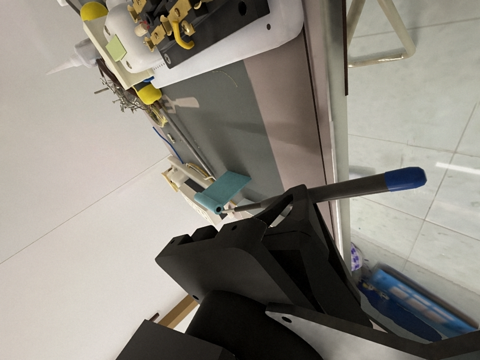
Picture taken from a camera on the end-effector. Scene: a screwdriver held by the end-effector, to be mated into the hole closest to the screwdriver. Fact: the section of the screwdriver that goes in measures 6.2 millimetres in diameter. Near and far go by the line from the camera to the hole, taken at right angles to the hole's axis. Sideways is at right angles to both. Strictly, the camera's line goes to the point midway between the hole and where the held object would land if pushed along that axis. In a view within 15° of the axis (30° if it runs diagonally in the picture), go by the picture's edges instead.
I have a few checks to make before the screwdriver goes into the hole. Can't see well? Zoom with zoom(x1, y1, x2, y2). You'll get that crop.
zoom(160, 170, 260, 270)
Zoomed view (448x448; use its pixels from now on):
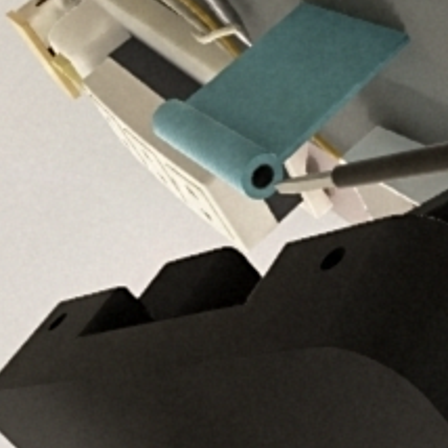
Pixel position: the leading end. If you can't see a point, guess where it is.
(277, 188)
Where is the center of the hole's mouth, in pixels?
(262, 176)
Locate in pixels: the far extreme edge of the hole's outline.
(271, 182)
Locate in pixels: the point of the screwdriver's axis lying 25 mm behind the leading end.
(331, 178)
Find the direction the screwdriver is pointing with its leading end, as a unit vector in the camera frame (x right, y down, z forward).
[-0.62, 0.22, 0.75]
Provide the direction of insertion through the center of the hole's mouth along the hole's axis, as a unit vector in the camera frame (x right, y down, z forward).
[-0.59, -0.20, 0.78]
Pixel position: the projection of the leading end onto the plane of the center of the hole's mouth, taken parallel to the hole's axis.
(271, 184)
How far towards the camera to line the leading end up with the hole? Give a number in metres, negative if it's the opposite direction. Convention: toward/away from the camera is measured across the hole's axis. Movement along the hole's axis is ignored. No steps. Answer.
0.0039
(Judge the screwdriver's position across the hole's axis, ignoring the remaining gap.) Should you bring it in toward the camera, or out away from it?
In toward the camera
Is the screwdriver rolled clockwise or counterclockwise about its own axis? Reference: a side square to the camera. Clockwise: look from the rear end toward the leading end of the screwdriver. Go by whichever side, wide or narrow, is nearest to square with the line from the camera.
counterclockwise
